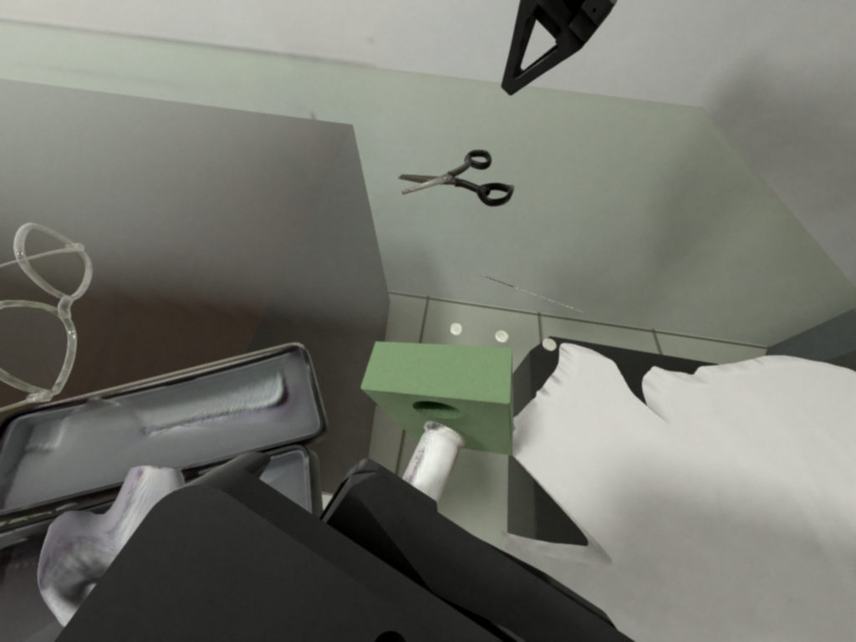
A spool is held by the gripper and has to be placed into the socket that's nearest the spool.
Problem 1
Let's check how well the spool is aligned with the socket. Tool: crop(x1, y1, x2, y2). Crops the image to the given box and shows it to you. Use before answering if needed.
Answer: crop(390, 370, 520, 500)
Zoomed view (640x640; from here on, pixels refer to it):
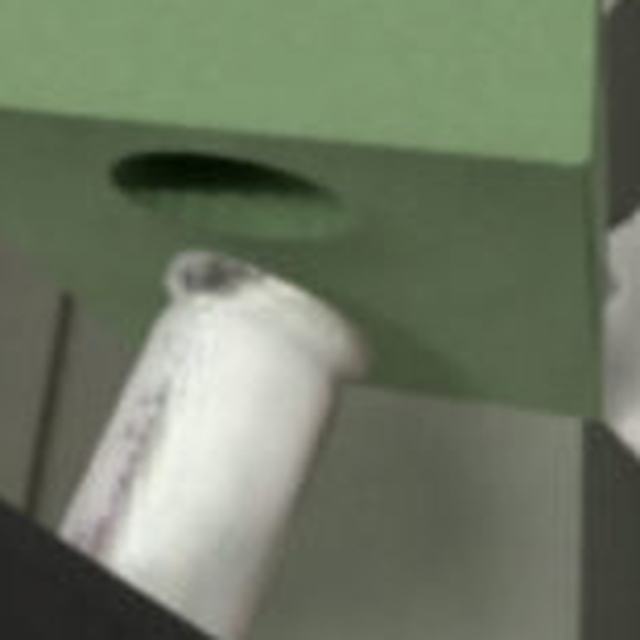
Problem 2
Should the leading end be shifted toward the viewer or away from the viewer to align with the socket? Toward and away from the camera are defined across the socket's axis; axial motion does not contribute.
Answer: Toward
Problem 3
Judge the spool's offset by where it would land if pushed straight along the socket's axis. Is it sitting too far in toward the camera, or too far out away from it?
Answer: Too far out away from it
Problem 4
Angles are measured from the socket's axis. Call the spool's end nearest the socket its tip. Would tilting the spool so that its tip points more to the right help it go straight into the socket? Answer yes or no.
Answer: no
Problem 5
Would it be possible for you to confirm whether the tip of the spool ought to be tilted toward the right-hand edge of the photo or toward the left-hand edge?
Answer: It ought to be tilted toward the left-hand edge.
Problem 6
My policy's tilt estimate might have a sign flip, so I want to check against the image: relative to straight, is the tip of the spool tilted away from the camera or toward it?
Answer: The tip is tilted toward the camera.
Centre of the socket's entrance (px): (231, 198)
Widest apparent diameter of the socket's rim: 252 px
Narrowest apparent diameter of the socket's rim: 74 px
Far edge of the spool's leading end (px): (272, 317)
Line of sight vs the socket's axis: 73°
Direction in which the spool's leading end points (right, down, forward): [0.43, -0.79, 0.45]
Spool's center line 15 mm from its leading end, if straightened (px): (250, 461)
